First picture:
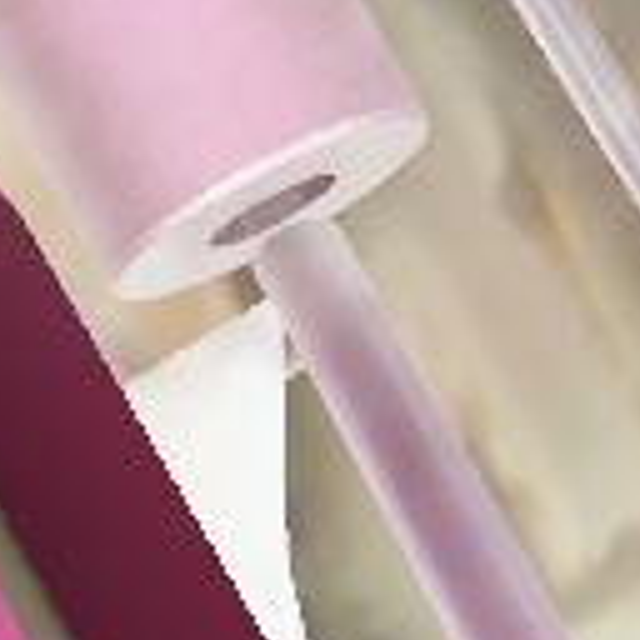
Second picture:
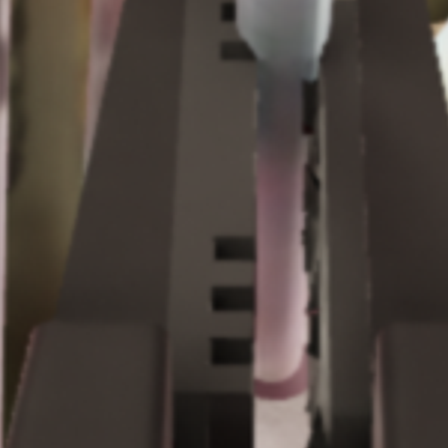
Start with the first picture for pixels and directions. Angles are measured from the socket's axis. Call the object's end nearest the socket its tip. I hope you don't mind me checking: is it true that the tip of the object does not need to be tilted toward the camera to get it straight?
No

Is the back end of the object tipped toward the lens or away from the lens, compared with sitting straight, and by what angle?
Toward the lens, 22.7°

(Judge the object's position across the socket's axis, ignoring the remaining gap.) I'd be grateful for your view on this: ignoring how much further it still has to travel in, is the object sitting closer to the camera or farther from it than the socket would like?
closer

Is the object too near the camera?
Yes
